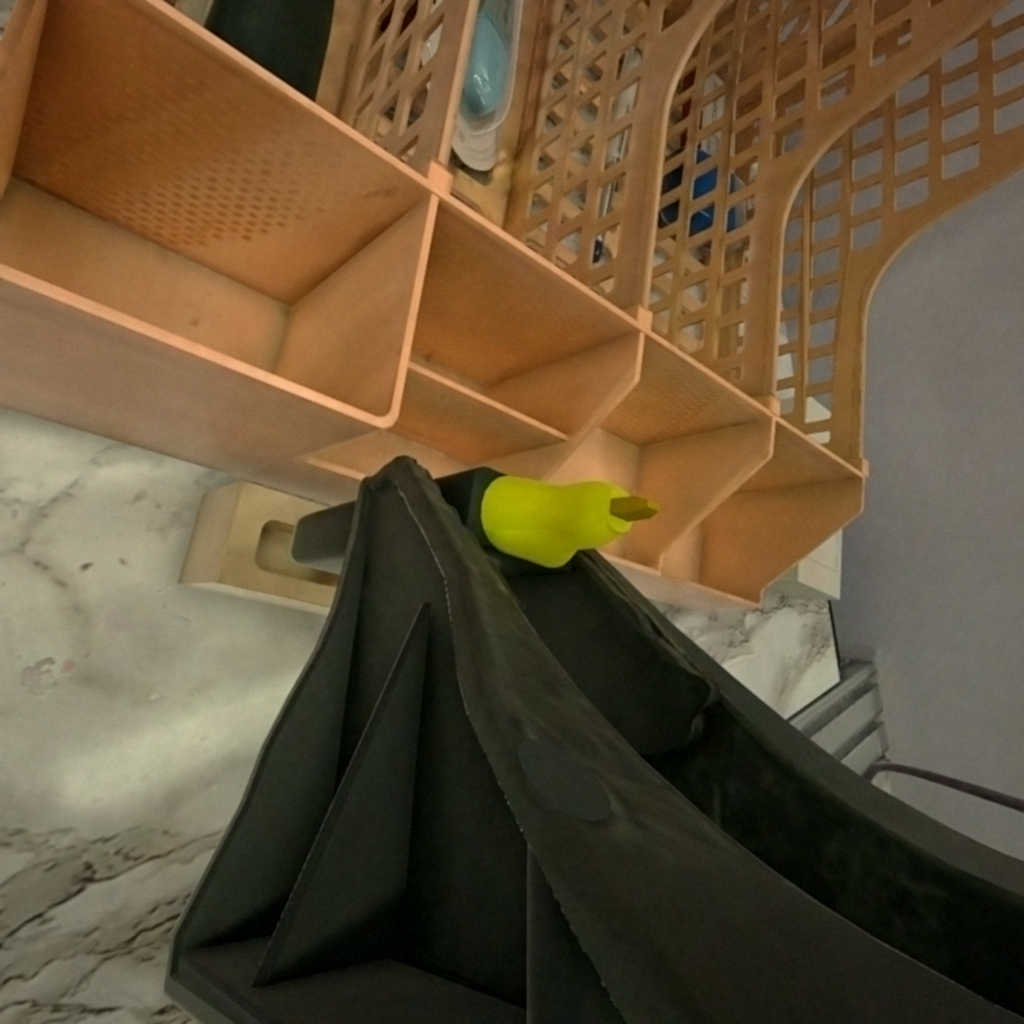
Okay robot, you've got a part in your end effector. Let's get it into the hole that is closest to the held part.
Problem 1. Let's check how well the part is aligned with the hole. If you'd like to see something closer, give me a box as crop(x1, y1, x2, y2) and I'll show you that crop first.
crop(200, 310, 670, 780)
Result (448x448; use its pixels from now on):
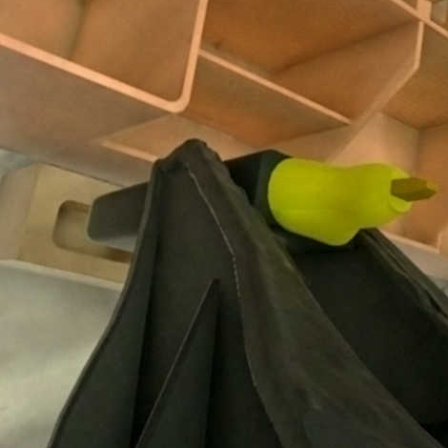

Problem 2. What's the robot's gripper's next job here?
Shift the part 3 mm farther from the camera. Then slide it straight in.

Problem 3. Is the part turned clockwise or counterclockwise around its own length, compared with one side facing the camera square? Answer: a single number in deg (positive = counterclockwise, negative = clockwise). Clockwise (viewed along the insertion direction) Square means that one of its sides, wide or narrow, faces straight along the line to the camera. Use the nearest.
-21.6
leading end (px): (128, 228)
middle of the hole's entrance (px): (100, 232)
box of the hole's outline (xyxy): [48, 196, 146, 266]
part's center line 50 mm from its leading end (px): (238, 213)
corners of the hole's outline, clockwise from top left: (61, 196), (146, 221), (136, 266), (48, 245)
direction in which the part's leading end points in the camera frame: [-0.65, 0.11, 0.75]
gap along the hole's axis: 24 mm
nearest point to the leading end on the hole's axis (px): (138, 228)
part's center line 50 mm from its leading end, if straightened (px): (239, 216)
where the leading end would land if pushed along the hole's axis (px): (91, 232)
